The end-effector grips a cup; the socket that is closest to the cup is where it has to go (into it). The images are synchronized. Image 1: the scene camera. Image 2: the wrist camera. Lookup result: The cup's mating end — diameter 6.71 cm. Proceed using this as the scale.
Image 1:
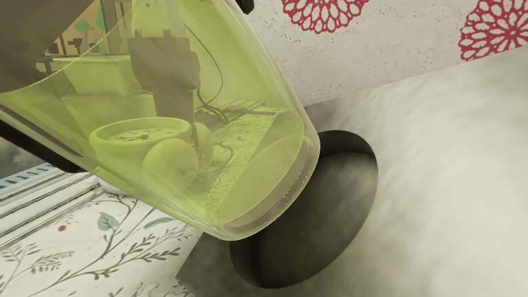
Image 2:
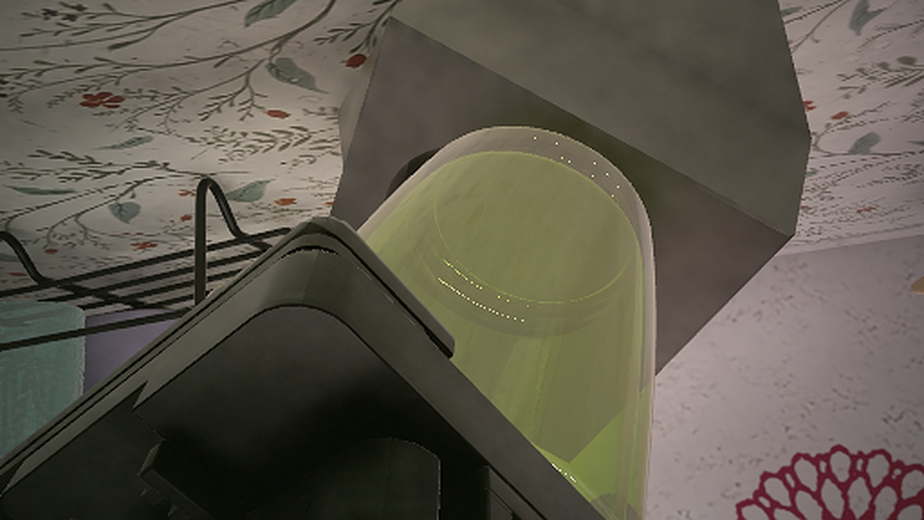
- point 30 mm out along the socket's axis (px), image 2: (456, 325)
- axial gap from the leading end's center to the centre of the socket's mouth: 4 mm
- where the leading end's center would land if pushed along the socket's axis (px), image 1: (270, 185)
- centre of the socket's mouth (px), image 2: (497, 249)
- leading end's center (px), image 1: (264, 180)
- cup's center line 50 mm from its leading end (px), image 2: (473, 367)
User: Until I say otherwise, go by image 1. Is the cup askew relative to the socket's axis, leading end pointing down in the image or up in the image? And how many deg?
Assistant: down, 1 degree
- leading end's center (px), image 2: (531, 225)
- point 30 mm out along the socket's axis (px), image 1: (239, 148)
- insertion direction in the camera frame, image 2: [0.37, -0.66, 0.66]
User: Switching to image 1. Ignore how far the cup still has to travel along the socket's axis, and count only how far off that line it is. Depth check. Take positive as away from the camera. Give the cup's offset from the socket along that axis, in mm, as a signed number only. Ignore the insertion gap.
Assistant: +19
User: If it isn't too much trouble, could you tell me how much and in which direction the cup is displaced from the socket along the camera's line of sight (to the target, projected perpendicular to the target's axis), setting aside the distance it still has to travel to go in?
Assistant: 19 mm away from the camera
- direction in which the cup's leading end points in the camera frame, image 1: [0.67, 0.66, 0.35]
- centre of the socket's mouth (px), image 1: (292, 197)
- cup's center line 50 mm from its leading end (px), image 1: (177, 99)
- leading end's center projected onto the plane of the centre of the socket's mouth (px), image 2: (536, 216)
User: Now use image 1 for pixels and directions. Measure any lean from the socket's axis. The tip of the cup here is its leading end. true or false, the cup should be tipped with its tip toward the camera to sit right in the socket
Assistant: false
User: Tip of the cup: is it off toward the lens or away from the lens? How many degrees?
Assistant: Toward the lens, 4°
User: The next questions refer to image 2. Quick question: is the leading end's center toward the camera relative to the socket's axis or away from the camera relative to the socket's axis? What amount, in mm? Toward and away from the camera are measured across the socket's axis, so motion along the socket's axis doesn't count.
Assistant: toward, 18 mm
